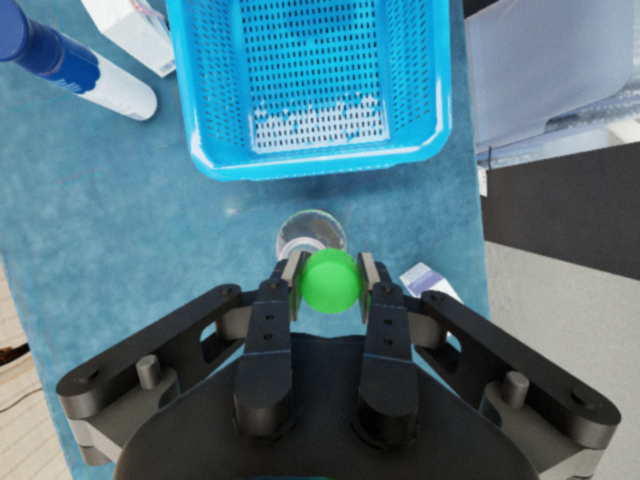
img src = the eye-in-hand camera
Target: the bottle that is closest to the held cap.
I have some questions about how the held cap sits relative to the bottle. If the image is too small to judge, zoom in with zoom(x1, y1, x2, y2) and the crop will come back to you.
zoom(250, 200, 400, 350)
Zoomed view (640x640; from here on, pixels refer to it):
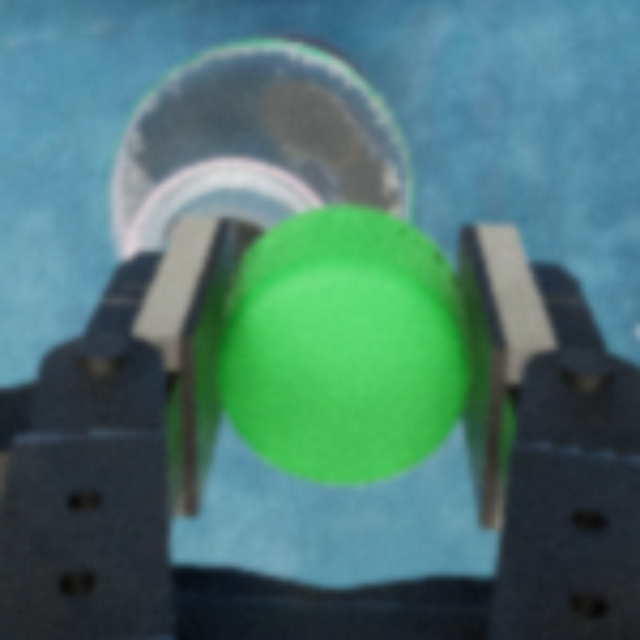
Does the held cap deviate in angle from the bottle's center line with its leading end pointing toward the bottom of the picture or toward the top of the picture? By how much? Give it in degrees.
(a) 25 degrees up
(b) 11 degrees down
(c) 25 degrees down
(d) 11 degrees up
d
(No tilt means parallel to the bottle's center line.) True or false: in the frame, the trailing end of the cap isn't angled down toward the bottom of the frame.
False
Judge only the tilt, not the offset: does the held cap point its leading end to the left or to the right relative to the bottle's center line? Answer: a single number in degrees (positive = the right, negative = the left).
+2
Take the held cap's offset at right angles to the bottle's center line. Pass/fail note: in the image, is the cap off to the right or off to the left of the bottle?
Off to the right
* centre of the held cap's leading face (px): (344, 316)
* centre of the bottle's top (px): (223, 294)
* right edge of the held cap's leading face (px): (464, 319)
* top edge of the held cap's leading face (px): (344, 205)
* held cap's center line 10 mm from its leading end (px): (343, 353)
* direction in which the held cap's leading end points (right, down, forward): [0.06, -0.33, 0.94]
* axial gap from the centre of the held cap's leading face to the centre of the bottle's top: 11 mm
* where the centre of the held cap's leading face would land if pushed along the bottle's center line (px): (344, 295)
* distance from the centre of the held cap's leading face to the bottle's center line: 17 mm
